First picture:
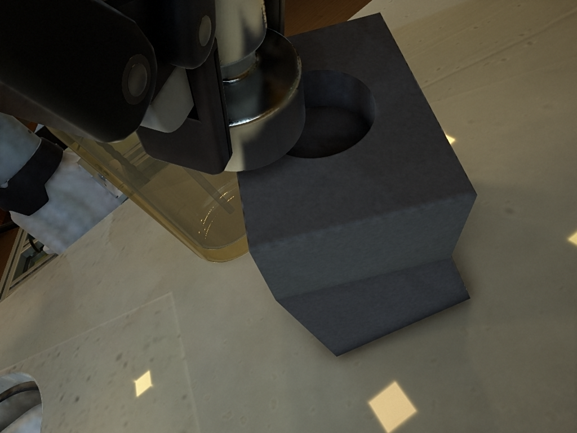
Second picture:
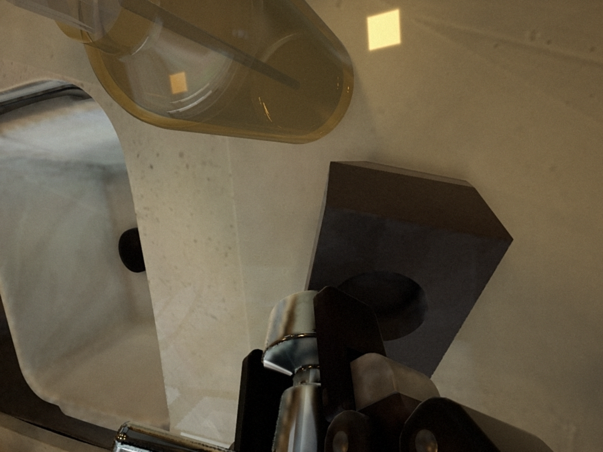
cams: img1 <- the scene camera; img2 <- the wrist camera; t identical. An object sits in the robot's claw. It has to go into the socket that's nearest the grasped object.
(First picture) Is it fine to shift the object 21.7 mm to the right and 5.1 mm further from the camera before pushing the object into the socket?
Not yet. Tilt the object's tail end 3° to the left and 3° further from the camera, pivoting on its leading end. Then make that move, and push it straight in.
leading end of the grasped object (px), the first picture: (243, 121)
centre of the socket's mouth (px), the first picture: (315, 111)
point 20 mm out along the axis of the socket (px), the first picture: (308, 57)
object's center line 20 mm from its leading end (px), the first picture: (228, 67)
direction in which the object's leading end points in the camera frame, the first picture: [0.09, 0.47, 0.88]
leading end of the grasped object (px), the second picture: (317, 322)
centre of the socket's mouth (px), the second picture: (377, 308)
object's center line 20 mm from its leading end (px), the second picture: (316, 373)
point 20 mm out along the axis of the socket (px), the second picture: (382, 353)
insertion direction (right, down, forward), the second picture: [0.11, -0.53, 0.84]
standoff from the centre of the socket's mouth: 8.0 mm
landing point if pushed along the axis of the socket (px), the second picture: (319, 307)
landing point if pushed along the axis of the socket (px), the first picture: (250, 139)
